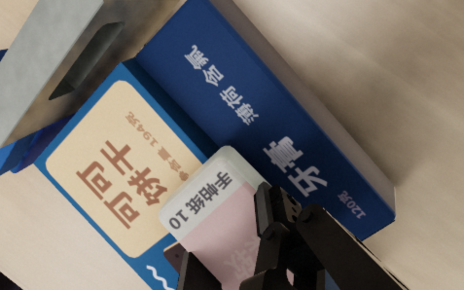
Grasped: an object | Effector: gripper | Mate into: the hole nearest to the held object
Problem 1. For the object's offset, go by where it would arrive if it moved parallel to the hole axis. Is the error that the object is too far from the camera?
Yes

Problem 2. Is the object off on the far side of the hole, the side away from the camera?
Yes

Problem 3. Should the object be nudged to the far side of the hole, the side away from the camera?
No

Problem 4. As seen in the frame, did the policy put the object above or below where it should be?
Below

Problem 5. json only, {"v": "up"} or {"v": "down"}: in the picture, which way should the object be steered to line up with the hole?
{"v": "up"}
